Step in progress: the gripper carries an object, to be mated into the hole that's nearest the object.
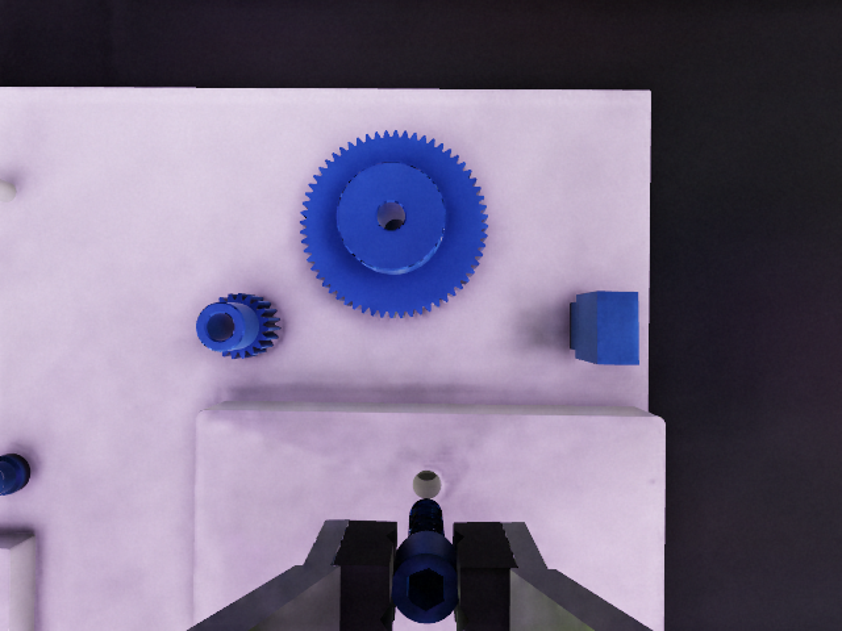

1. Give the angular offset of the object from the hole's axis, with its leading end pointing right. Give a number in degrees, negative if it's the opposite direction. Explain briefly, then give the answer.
Leading end at x=425, y=513
20 mm back along its center line: x=425, y=563
If it were straight, that would be at x=426, y=565
The difference has a component of 0.8 px left
At about 5.06 px/mm, that's 0.8 / 5.06 = 0.2 mm
Its tail end leans asin(0.2 / 20) = 1° that way, so its leading end points right
Answer: 1

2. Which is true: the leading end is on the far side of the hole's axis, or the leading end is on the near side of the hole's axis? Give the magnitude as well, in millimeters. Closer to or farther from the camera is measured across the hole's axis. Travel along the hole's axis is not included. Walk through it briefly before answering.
Leading end at x=425, y=513, hole at x=427, y=484
Gap along the axis ≈ 26.8 mm
Pushed straight in, it lands at x=425, y=470
Its miss has a component of 13.8 px to the near side
Scale that way ≈ 3.14 px/mm
Offset = 13.8 / 3.14 = 4.4 mm
Answer: 4.4 mm to the near side
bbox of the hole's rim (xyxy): [412, 470, 441, 498]
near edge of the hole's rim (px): x=426, y=470
